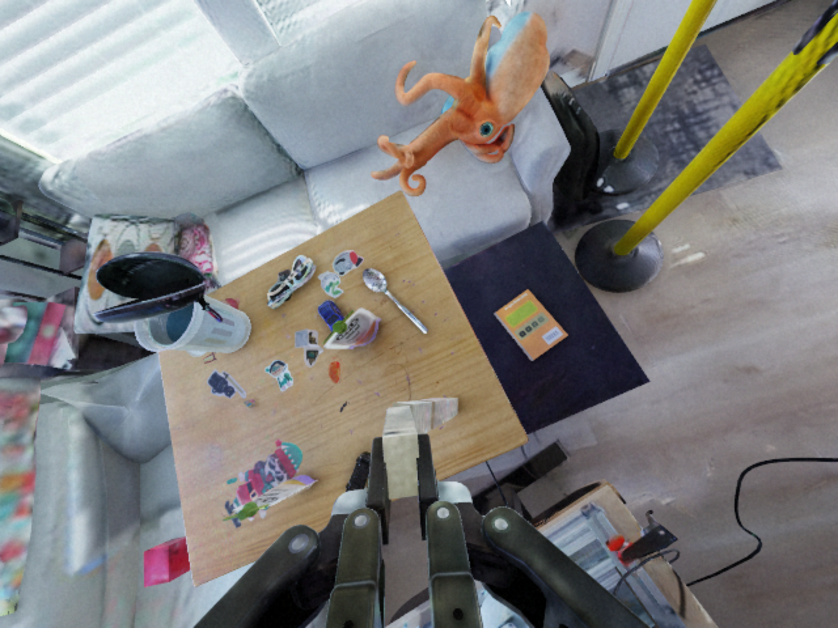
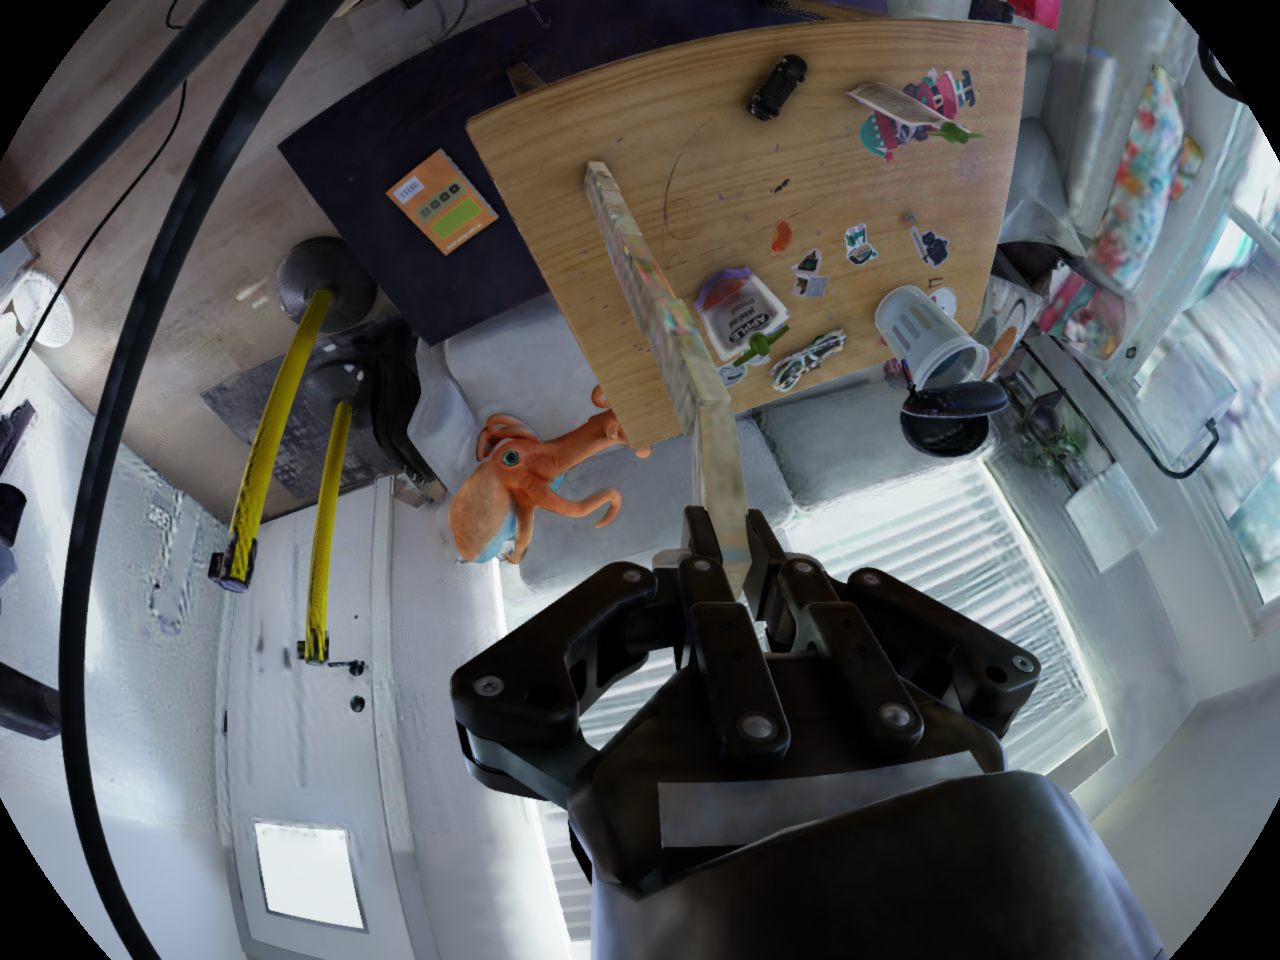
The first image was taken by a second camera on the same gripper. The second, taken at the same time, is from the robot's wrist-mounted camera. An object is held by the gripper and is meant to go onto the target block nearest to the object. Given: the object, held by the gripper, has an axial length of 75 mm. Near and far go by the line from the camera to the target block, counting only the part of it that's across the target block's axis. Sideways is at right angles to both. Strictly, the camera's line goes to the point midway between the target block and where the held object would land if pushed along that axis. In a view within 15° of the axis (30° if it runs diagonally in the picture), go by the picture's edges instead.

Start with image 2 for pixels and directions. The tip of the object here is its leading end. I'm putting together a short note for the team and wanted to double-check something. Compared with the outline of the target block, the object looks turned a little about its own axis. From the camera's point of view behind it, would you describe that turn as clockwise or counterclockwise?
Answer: Counterclockwise
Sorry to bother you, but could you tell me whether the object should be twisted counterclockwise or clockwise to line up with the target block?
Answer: Clockwise
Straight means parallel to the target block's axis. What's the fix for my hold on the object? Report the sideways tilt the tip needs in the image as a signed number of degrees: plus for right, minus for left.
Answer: -11°
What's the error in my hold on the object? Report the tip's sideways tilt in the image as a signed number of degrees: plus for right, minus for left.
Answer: 11°
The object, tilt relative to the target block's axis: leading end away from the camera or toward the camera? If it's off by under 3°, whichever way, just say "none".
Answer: away
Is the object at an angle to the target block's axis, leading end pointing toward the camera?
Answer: no
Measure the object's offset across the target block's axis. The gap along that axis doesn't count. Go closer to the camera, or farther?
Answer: Farther.
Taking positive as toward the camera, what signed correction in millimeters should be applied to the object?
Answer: -2.0 mm
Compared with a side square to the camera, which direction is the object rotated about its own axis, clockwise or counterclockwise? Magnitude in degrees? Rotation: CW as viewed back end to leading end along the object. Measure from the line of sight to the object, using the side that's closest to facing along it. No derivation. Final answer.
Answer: clockwise, 12°
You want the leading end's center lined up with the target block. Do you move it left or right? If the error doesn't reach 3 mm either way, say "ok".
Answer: ok
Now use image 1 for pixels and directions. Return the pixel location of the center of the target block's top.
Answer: x=401, y=422
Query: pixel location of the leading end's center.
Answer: x=399, y=426
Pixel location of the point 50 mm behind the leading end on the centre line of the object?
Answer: x=401, y=449
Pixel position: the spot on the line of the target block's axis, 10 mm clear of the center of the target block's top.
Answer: x=397, y=423
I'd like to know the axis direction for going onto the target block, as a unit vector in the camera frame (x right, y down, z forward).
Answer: [0.22, 0.24, 0.95]
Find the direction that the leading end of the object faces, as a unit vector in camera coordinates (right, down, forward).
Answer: [-0.08, 0.12, 0.99]
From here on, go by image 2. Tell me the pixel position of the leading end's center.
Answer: x=711, y=429
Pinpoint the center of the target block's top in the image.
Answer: x=707, y=419
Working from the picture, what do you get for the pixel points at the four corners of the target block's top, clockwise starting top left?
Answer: x=700, y=399, x=732, y=399, x=714, y=437, x=684, y=438
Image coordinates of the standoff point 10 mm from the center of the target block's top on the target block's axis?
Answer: x=715, y=436
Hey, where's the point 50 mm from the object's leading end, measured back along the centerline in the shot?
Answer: x=719, y=521
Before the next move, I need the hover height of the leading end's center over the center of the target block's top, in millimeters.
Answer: 7.3 mm
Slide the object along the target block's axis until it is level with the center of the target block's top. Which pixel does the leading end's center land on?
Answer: x=706, y=416
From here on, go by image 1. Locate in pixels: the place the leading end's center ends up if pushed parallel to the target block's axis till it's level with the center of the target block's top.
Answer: x=402, y=424
